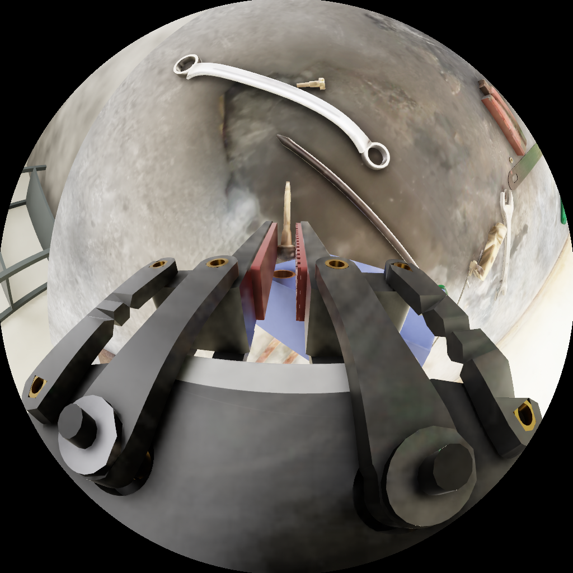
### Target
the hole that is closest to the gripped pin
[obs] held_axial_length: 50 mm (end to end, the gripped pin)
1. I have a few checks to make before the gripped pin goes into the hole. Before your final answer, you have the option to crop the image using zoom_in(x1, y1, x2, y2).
zoom_in(250, 180, 380, 310)
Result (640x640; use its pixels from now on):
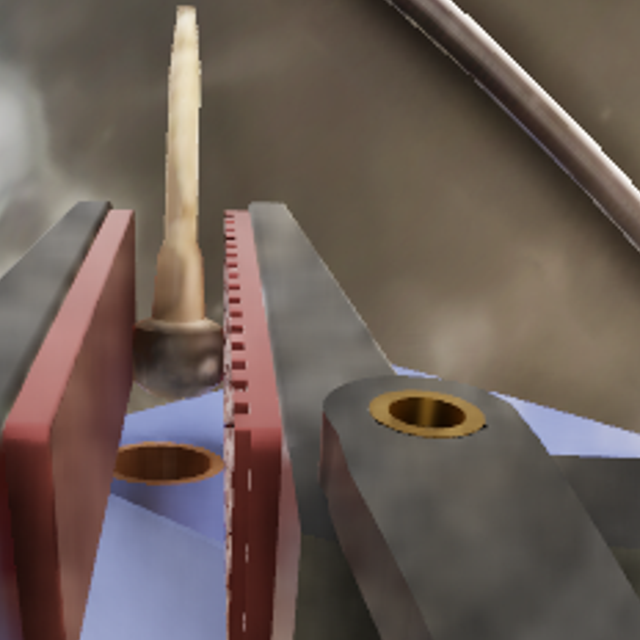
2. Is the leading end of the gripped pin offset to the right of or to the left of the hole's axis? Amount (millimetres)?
2 mm right
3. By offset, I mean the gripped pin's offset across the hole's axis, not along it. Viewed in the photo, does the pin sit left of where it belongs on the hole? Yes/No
No
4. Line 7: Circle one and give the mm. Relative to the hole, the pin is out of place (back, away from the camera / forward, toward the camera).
Back, away from the camera, 3 mm
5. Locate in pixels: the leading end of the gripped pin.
(176, 393)
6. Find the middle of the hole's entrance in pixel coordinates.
(160, 462)
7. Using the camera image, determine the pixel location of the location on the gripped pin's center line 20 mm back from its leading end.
(180, 240)
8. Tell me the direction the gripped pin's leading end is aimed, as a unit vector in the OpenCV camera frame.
[-0.03, 0.92, 0.40]
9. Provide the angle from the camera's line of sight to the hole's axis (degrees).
69
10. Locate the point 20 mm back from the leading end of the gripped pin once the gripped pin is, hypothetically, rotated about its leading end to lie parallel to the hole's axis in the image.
(179, 240)
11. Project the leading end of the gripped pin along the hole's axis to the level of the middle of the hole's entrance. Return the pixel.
(175, 455)
